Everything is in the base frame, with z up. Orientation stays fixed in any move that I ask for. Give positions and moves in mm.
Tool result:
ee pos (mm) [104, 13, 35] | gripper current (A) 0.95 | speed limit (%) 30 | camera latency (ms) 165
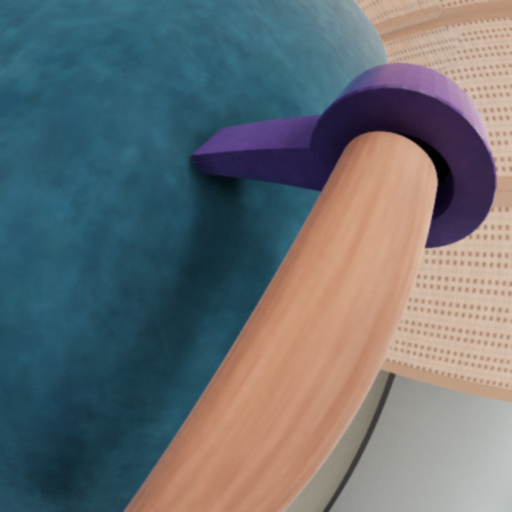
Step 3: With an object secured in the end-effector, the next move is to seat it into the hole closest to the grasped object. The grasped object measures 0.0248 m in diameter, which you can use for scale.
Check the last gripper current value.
0.95 A
